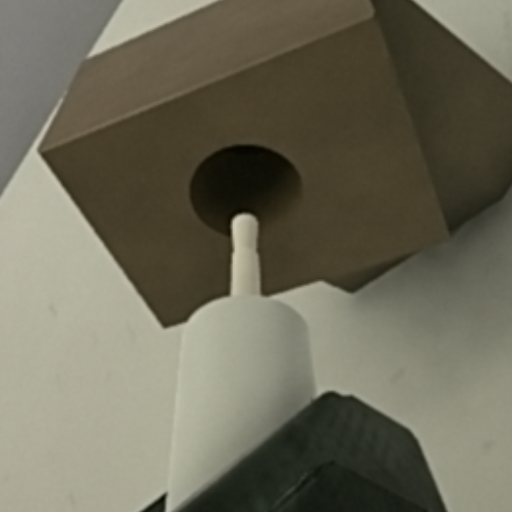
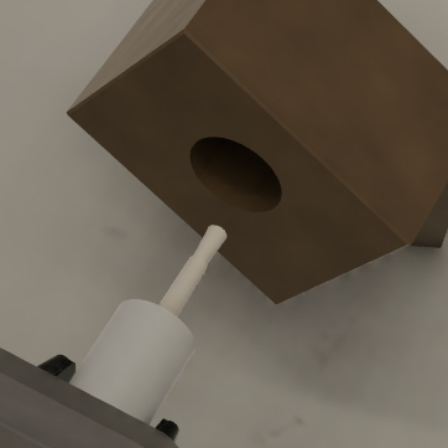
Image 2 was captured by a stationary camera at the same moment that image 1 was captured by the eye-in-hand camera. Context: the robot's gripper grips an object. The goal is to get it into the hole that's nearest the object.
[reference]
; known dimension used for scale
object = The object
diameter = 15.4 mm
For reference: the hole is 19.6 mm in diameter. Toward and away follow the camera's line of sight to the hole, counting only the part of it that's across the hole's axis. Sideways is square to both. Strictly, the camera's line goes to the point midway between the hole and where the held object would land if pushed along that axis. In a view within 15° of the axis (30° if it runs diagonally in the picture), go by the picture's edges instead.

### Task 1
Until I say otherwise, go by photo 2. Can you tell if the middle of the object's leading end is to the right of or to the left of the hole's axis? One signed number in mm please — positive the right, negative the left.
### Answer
+3.1
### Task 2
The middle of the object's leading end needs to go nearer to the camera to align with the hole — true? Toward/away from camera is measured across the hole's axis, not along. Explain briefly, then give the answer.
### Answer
Photo 2: leading end at (220, 228), hole at (235, 175)
Photo 1: leading end at (244, 220), hole at (246, 193)
Let g be the gap along the axis, d the offset away from photo 2's camera, and s the offset to the right in photo 2
s ≈ 3.1 mm
In photo 2 it looks 9.6 mm out along the axis: 0.83 g + 0.56 d = 9.6
In photo 1 it looks -0.1 mm across the axis (right is positive): 0.64 d + 0.76 s = -0.1
Solving: g = 14.2 mm, d = -3.8 mm
Answer: No
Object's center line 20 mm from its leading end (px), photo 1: (246, 314)
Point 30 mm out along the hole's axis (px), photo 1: (244, 319)
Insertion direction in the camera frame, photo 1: [0.03, -0.58, 0.81]
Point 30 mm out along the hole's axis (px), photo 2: (158, 289)
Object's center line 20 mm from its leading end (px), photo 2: (169, 308)
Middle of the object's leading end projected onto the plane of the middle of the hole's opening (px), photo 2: (255, 174)
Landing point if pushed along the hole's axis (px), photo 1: (245, 169)
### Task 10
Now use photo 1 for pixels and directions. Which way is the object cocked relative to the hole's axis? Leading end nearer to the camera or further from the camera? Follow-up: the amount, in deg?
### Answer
0 degrees
